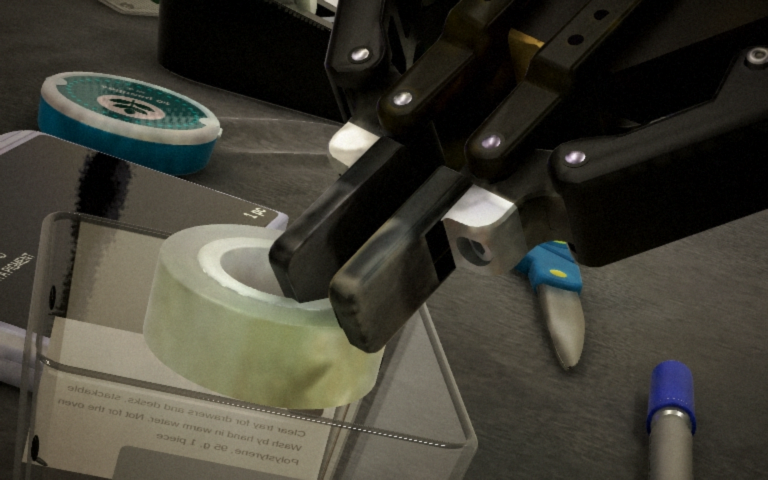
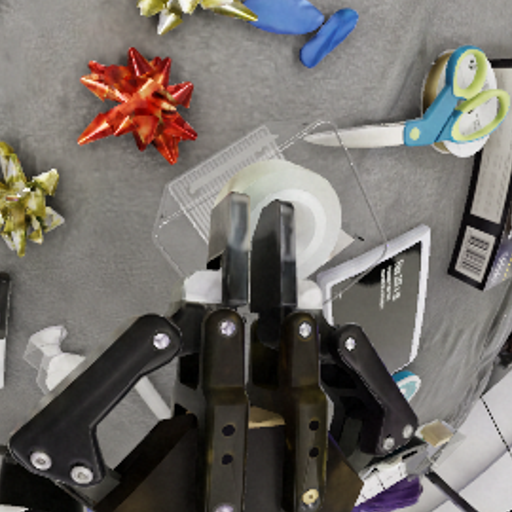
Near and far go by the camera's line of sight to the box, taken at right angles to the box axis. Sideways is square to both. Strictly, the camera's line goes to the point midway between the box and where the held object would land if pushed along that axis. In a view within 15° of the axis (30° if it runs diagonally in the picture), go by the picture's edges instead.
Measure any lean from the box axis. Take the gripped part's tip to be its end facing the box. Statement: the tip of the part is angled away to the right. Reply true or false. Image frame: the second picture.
false

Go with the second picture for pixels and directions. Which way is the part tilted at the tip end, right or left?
Left

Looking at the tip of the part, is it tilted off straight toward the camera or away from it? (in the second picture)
Away

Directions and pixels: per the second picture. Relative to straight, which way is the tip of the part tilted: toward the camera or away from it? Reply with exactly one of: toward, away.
away

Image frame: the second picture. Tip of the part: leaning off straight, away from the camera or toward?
Away

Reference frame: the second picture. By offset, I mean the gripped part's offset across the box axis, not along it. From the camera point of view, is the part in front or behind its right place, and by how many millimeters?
In front, 25.2 mm

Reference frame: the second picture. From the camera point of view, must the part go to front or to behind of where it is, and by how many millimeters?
To behind, 25.2 mm
